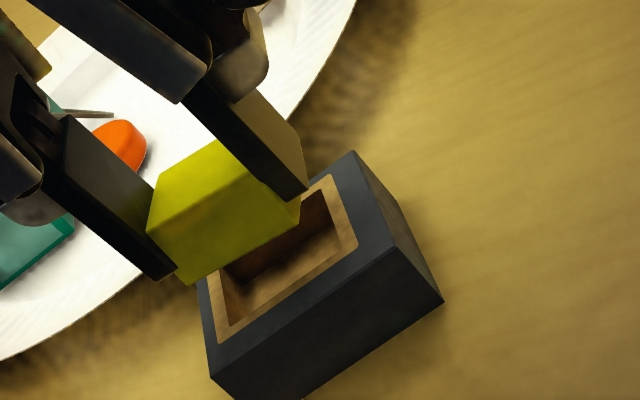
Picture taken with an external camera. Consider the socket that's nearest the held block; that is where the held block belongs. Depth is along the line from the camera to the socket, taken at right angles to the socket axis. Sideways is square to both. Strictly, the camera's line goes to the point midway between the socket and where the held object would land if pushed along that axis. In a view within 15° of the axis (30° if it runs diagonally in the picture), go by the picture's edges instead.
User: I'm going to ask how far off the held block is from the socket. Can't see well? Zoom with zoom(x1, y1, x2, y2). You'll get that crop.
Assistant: zoom(90, 60, 410, 380)
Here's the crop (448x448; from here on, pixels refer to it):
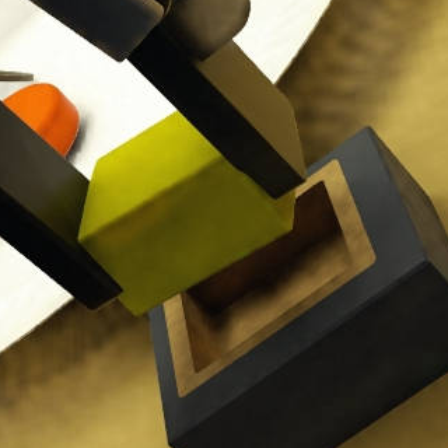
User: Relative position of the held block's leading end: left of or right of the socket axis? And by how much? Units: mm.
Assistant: Right, 0.3 mm
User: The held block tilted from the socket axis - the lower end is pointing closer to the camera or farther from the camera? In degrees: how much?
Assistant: Closer, 5°
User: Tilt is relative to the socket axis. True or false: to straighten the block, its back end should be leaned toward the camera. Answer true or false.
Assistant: true
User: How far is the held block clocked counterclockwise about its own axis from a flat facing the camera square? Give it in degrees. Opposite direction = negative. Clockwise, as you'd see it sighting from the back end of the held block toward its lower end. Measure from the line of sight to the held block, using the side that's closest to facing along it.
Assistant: -26
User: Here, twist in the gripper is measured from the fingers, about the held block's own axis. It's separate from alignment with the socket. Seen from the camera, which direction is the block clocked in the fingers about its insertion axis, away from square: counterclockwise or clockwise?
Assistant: clockwise
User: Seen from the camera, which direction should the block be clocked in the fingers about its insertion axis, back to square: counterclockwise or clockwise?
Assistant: counterclockwise
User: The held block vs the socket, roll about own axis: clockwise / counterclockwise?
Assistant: Clockwise
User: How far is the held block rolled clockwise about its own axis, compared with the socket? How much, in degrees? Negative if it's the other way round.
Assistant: 12
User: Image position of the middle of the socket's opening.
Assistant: (261, 273)
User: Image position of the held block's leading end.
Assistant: (221, 229)
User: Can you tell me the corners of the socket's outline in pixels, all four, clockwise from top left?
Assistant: (178, 282), (322, 178), (354, 263), (195, 375)
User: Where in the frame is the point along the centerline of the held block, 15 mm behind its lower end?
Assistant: (165, 165)
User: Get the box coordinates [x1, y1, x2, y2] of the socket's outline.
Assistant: [178, 178, 354, 375]
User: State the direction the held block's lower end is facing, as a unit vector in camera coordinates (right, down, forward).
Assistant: [0.58, 0.70, 0.43]
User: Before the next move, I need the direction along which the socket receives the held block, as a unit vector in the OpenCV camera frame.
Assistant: [0.57, 0.64, 0.52]
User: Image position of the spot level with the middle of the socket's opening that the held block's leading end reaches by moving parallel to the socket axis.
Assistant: (261, 271)
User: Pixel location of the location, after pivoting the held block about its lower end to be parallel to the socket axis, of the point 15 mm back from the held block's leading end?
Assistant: (164, 171)
